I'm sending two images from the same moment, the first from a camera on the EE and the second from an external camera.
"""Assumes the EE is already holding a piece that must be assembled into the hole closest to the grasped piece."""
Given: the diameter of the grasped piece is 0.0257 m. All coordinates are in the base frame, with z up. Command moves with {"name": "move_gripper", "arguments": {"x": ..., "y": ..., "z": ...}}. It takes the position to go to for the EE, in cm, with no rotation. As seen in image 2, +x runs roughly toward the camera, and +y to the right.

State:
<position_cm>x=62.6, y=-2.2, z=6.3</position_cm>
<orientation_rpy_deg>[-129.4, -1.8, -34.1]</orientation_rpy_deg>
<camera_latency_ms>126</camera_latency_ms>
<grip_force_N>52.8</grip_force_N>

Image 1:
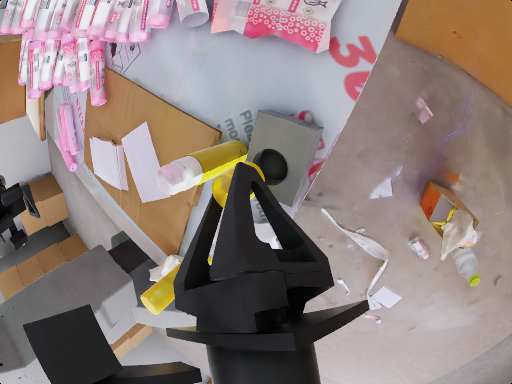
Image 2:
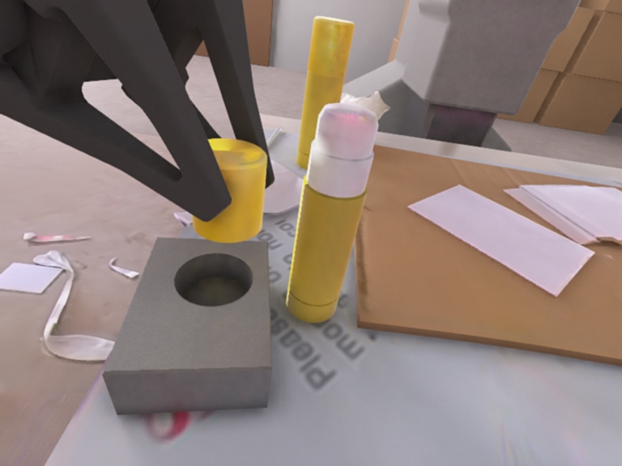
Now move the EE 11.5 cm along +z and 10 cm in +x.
{"name": "move_gripper", "arguments": {"x": 72.6, "y": -2.2, "z": 17.8}}
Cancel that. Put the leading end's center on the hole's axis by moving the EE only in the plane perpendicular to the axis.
{"name": "move_gripper", "arguments": {"x": 63.0, "y": -2.7, "z": 6.3}}
